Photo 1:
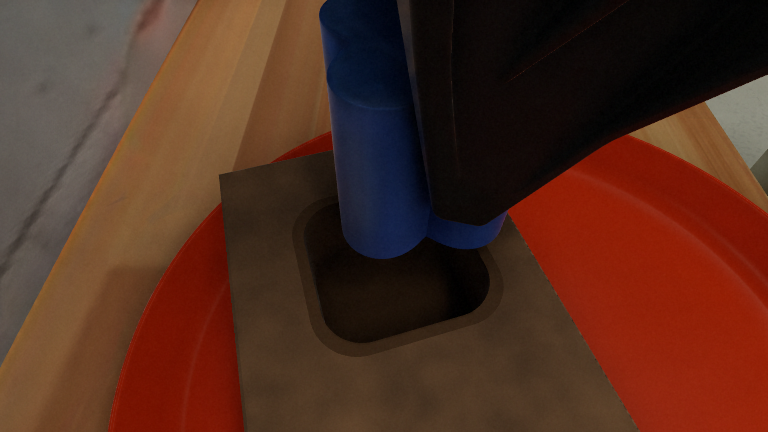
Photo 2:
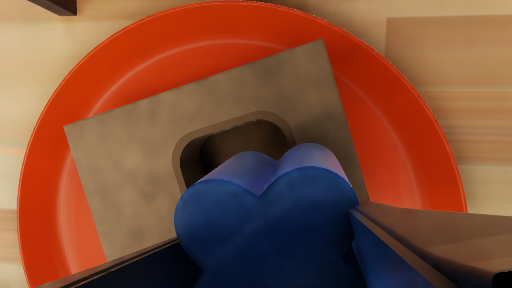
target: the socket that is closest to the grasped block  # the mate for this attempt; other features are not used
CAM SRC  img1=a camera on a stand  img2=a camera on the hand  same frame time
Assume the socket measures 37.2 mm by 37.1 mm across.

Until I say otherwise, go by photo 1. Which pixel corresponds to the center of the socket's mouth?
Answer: (392, 254)

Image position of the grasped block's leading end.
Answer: (414, 190)

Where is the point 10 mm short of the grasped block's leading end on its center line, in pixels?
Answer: (417, 160)

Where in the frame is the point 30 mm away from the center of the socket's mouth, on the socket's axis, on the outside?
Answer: (392, 158)

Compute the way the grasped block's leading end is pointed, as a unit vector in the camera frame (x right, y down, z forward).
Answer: [-0.01, 0.61, 0.79]

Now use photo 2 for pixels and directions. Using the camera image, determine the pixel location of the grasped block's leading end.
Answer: (283, 204)

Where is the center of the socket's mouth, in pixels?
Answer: (240, 182)

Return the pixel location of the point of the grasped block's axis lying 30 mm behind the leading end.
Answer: (274, 244)

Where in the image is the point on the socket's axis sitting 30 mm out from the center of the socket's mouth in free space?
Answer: (217, 207)

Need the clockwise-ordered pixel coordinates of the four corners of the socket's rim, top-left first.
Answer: (172, 144), (278, 111), (311, 222), (205, 249)

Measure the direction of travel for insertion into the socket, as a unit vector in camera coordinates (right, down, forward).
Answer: [0.15, -0.08, 0.99]

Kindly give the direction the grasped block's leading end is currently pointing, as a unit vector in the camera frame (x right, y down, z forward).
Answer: [0.15, -0.11, 0.98]

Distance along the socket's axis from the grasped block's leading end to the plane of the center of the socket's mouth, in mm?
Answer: 5.4 mm

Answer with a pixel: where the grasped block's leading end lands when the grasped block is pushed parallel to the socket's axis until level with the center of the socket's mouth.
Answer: (284, 200)

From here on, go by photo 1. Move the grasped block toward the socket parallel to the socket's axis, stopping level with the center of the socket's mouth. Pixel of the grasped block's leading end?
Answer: (414, 204)

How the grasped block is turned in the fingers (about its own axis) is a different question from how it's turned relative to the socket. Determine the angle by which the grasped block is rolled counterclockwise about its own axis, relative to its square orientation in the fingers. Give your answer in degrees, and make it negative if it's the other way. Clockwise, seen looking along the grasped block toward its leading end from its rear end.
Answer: -6

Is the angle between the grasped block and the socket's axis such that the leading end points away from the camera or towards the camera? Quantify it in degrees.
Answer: 0°

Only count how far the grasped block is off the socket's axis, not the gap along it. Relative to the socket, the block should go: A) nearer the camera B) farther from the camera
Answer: A

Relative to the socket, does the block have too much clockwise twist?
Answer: Yes.

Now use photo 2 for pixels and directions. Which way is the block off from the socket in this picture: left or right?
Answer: right

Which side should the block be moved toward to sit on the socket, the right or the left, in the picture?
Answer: left
